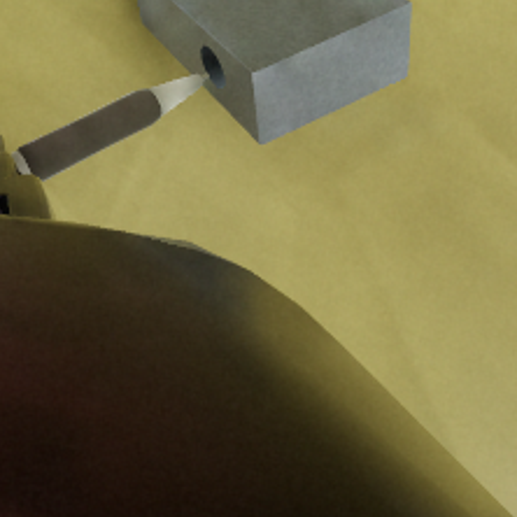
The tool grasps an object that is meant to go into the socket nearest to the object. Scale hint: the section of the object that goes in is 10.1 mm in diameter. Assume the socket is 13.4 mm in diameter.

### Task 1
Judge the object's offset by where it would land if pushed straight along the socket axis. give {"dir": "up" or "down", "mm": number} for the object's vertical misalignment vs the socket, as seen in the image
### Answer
{"dir": "down", "mm": 1.5}

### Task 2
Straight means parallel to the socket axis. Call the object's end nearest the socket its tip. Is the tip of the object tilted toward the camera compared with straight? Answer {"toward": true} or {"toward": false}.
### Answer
{"toward": false}

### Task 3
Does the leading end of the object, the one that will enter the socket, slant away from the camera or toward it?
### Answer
away

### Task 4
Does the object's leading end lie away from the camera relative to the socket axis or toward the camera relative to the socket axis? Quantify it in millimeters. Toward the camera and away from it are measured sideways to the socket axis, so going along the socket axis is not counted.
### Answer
toward, 7.1 mm

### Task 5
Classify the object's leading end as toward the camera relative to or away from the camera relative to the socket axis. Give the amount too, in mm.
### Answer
toward, 7.1 mm
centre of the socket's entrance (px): (212, 67)
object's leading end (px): (208, 75)
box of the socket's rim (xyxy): [200, 45, 225, 89]
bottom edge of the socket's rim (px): (222, 89)
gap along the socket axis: 4.7 mm
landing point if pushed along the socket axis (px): (223, 68)
